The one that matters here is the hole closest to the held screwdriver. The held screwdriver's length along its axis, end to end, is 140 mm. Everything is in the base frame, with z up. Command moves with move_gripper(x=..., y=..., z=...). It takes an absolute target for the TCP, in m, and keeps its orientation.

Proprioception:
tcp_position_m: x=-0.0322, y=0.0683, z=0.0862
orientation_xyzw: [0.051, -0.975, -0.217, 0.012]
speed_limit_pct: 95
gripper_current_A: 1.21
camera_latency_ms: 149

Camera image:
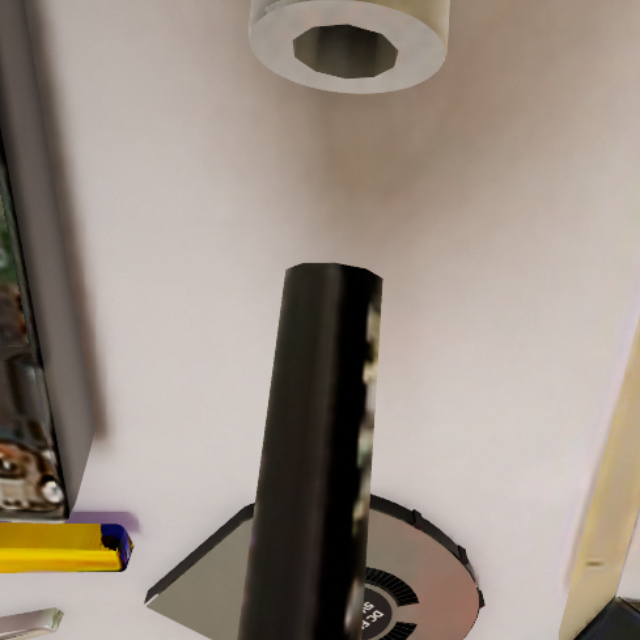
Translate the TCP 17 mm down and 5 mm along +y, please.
move_gripper(x=-0.0322, y=0.0733, z=0.0692)
